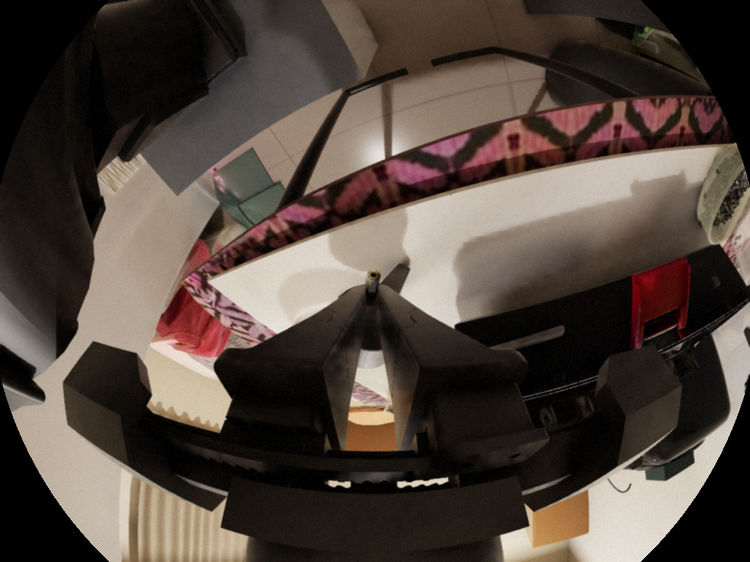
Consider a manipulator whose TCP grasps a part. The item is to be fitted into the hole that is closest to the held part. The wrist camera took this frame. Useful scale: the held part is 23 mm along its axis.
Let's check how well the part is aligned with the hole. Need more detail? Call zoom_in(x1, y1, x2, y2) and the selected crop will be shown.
zoom_in(310, 260, 420, 370)
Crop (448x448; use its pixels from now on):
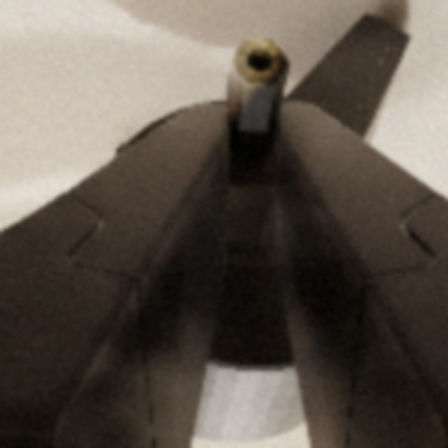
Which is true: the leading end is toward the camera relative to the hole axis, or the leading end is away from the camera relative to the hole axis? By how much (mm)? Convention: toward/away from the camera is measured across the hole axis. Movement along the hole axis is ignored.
away, 5.9 mm
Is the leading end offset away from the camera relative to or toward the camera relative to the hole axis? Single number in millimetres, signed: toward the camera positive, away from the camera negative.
-5.9
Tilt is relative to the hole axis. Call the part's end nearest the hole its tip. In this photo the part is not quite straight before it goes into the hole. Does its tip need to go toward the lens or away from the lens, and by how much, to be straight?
Toward the lens, 9°
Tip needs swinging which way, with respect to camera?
Toward the camera.
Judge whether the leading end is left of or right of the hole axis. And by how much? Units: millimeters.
left, 2.6 mm
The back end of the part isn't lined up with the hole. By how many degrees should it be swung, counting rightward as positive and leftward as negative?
+2°
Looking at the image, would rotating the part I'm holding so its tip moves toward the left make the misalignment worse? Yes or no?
No
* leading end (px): [246, 154]
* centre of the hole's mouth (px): [251, 223]
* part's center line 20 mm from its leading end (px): [258, 74]
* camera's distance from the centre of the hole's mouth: 13.6 cm
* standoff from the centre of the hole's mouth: 6.0 mm
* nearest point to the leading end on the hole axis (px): [257, 197]
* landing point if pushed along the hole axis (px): [240, 180]
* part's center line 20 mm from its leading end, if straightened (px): [269, 52]
